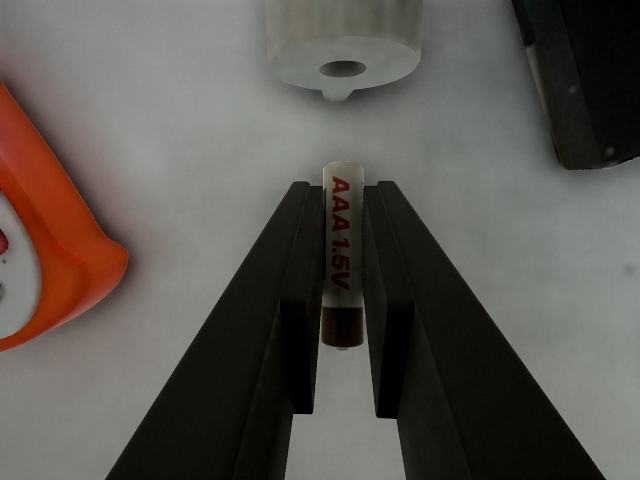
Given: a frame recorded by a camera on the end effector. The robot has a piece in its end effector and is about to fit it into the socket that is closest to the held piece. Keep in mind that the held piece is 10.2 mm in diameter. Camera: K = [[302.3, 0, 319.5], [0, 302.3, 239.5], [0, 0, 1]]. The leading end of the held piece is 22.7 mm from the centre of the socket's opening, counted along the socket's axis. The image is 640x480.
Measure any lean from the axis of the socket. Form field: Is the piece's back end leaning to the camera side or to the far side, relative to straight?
The back end leans 19° to the camera side.
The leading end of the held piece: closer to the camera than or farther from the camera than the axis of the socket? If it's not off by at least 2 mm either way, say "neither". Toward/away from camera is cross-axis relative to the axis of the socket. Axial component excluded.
neither
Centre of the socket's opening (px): (342, 69)
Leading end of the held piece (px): (343, 167)
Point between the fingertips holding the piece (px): (342, 227)
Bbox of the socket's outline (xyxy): [318, 60, 366, 77]
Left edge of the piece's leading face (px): (323, 168)
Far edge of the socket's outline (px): (342, 77)
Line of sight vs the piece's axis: 69°
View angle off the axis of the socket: 72°
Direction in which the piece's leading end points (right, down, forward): [0.01, -0.99, 0.13]
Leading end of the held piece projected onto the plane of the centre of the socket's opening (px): (343, 70)
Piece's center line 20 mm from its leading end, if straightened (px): (343, 244)
